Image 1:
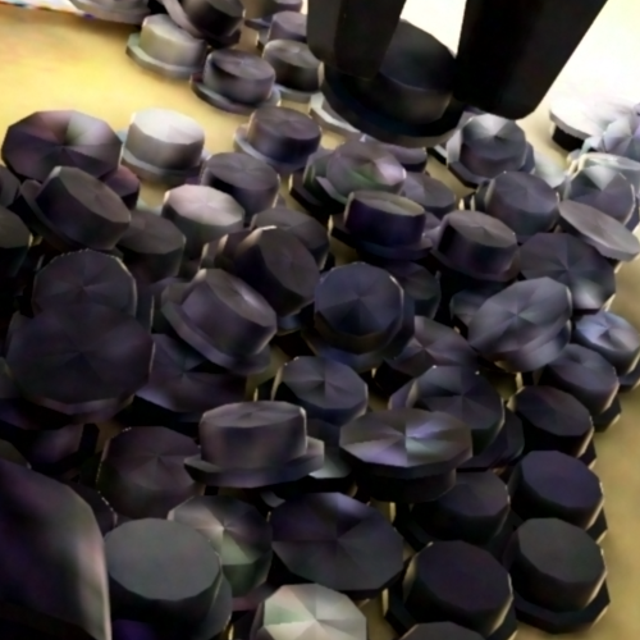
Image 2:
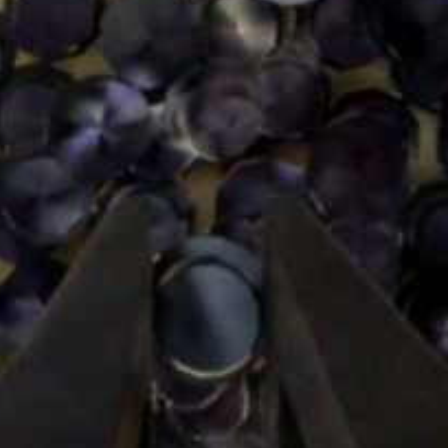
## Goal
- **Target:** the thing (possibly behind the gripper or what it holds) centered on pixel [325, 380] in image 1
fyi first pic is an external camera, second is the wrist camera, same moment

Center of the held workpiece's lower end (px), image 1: (389, 97)
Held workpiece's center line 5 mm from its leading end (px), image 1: (409, 53)
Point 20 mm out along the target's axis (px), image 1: (378, 219)
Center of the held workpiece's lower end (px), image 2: (206, 308)
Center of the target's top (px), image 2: (146, 231)
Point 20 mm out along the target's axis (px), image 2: (154, 299)
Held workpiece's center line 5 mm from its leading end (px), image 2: (208, 318)
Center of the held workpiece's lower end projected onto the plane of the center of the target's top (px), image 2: (180, 187)
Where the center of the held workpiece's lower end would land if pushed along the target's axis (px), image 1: (289, 406)

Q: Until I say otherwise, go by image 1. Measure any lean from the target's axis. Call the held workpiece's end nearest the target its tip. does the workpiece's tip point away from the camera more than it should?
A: yes

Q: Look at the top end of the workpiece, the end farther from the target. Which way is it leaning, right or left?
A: Right

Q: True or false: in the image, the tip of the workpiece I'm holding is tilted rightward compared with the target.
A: False

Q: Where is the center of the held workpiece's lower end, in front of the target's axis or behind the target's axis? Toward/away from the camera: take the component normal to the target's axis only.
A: In front

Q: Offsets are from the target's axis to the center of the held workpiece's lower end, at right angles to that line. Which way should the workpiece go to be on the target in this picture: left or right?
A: right

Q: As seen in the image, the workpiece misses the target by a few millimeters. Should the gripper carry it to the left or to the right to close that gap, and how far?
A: To the right, 2.6 mm
